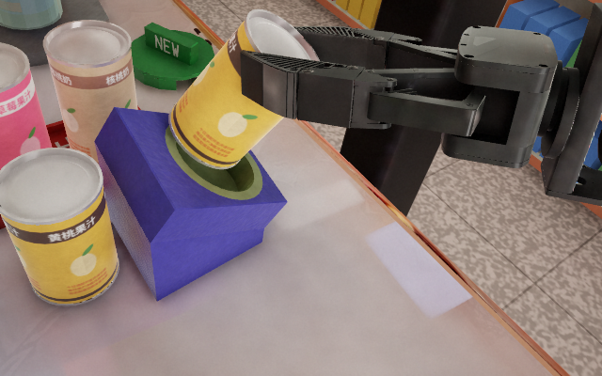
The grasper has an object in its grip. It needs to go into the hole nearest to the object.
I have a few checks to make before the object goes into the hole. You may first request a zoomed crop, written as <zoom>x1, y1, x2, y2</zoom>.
<zoom>70, 0, 370, 300</zoom>
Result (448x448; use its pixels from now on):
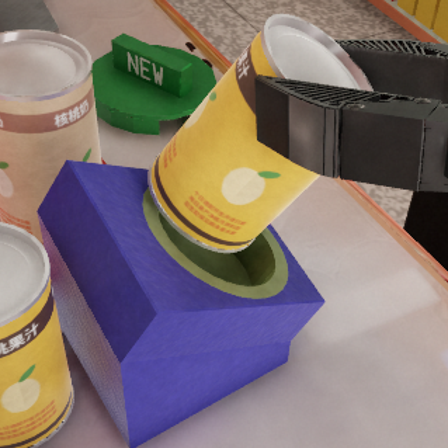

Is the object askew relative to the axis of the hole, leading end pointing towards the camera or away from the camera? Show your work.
If it were straight, the object would be seen about 61° from end-on
It's seen about 52° from end-on
Its back end leans 61 - 52 = 9° towards the camera, so its leading end points away from the camera
So: away

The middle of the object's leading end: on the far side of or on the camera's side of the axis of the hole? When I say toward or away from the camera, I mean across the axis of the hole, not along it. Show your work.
Leading end at (204, 200), hole at (219, 235)
Gap along the axis ≈ 5.9 mm
Pushed straight in, it lands at (198, 208)
Its miss has a component of 9.8 px away from the camera
Scale that way ≈ 1.04 px/mm
Offset = 9.8 / 1.04 = 9.4 mm
So: far side
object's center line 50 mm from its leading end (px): (264, 135)
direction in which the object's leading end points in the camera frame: [-0.64, 0.52, 0.56]
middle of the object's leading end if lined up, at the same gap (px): (225, 227)
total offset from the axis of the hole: 18.2 mm
